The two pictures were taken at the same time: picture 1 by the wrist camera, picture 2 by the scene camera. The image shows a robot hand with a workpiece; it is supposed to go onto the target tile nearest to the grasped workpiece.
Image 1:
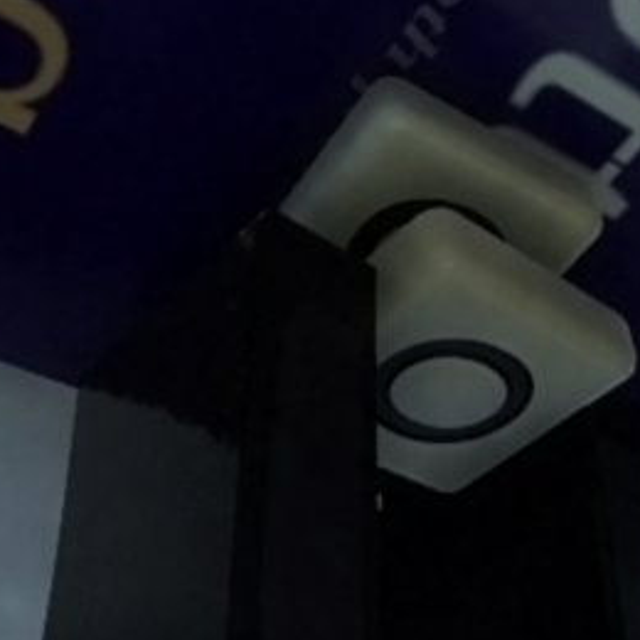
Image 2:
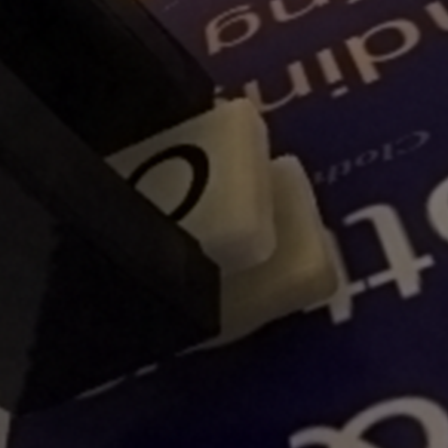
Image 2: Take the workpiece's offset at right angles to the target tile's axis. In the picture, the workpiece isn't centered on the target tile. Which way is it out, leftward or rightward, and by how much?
Leftward, 2 mm
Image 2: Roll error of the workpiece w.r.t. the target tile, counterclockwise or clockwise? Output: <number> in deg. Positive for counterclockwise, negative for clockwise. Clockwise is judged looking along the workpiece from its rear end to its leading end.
-7
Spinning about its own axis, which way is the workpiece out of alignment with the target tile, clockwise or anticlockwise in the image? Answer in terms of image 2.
It's out clockwise.
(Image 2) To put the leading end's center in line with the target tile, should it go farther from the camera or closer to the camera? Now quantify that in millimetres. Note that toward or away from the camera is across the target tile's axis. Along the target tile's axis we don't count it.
farther, 1 mm
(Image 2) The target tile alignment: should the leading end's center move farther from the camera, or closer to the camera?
farther
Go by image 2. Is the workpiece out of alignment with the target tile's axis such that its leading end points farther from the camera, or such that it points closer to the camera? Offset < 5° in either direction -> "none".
none
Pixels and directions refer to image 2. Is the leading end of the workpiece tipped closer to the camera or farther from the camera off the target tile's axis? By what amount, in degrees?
farther, 2°
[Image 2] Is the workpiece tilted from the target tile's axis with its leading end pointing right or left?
right
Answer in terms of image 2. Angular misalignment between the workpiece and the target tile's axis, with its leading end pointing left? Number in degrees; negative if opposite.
-6
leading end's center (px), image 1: (441, 342)
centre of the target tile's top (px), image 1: (426, 265)
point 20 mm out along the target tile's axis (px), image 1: (465, 486)
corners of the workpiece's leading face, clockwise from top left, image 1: (240, 363), (435, 195), (636, 322), (445, 455)
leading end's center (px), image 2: (184, 217)
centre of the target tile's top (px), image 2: (222, 234)
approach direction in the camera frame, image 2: [0.42, 0.74, 0.52]
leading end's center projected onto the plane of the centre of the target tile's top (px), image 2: (207, 253)
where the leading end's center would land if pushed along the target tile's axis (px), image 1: (432, 293)
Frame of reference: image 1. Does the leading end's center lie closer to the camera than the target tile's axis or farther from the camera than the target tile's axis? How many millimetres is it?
farther, 3 mm
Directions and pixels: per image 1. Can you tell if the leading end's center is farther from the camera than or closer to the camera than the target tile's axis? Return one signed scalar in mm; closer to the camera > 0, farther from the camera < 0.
-3
